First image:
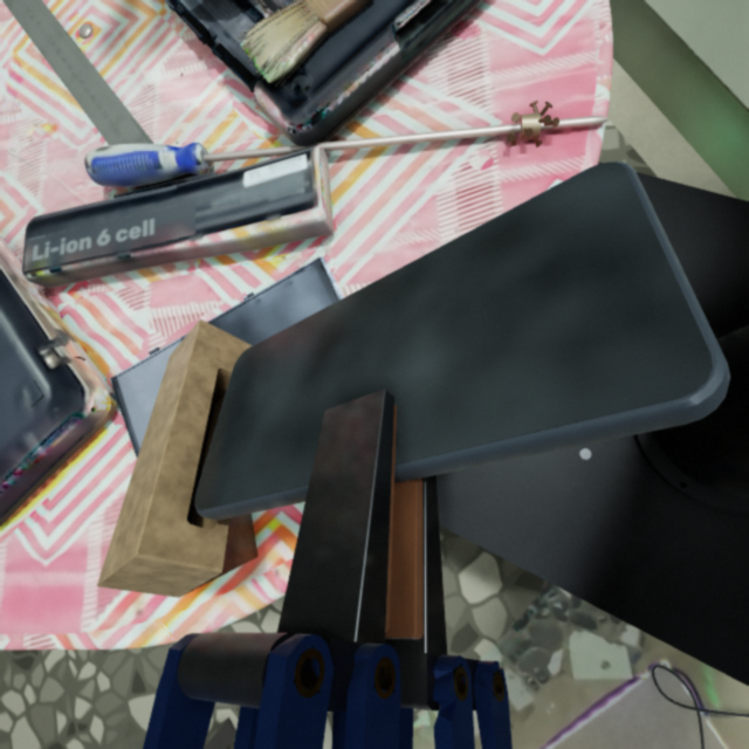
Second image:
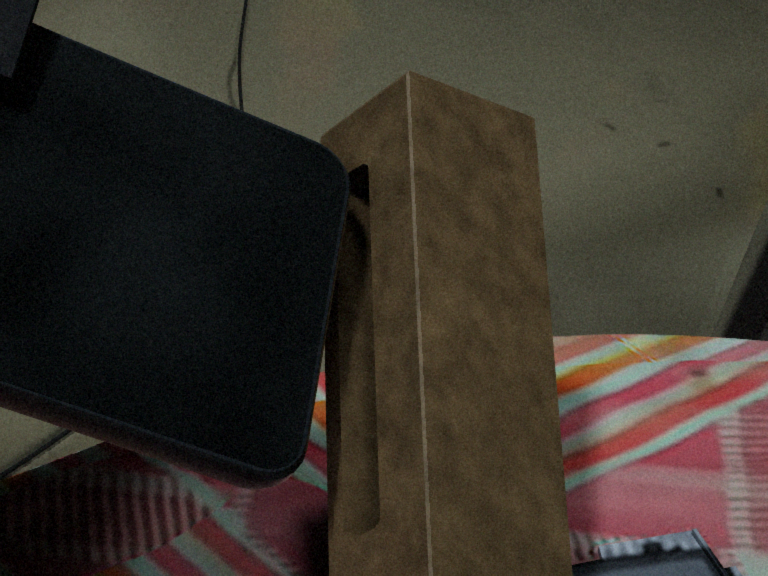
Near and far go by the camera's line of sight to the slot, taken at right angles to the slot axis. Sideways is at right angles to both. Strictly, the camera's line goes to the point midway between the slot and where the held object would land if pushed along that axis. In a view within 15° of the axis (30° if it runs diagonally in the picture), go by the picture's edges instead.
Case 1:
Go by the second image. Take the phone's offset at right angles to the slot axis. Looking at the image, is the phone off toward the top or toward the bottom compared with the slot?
It's off toward the top of the image.
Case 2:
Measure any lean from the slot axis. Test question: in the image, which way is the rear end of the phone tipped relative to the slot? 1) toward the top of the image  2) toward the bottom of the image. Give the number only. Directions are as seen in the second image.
1
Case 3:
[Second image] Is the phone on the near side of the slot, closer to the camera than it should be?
Yes
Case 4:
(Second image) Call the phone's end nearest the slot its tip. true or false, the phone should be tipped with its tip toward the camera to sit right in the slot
false
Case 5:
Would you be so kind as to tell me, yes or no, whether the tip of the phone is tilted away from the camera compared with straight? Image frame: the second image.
No
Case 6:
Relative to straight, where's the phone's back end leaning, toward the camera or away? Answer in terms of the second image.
It's leaning away from the camera.
